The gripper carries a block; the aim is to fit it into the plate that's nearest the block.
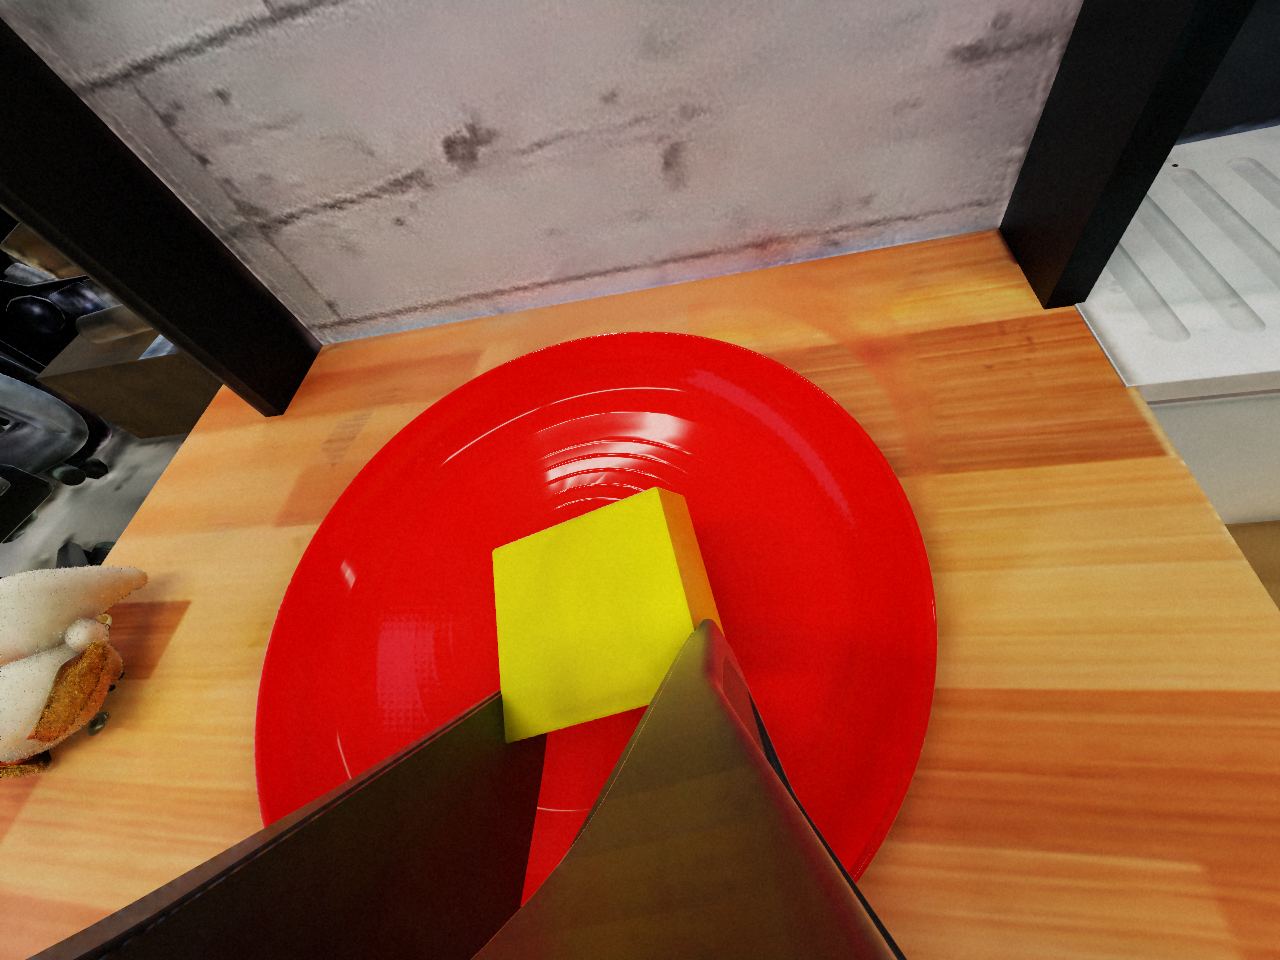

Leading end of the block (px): x=628, y=592
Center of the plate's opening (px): x=560, y=564
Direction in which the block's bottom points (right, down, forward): [0.38, 0.40, 0.84]
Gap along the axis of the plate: 5 mm
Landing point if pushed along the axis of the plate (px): x=634, y=600
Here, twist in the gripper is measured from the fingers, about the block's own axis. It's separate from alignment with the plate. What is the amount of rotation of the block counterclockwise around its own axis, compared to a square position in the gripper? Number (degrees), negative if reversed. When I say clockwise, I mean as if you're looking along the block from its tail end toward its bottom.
-1
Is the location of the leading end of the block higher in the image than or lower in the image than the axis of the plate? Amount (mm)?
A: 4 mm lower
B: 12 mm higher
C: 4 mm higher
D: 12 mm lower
D
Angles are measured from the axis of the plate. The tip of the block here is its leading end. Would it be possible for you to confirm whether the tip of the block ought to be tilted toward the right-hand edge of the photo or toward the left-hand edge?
It ought to be tilted toward the left-hand edge.
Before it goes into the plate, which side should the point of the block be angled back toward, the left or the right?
It should be angled back toward the left.
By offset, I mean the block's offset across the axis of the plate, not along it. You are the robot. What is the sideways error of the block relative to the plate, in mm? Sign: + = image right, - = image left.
+21 mm
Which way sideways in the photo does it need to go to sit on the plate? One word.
left
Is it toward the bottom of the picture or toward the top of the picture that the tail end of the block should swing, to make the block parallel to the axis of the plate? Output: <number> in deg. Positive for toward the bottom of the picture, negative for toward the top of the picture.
-7
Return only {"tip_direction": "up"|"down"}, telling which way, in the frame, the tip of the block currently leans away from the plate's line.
{"tip_direction": "up"}
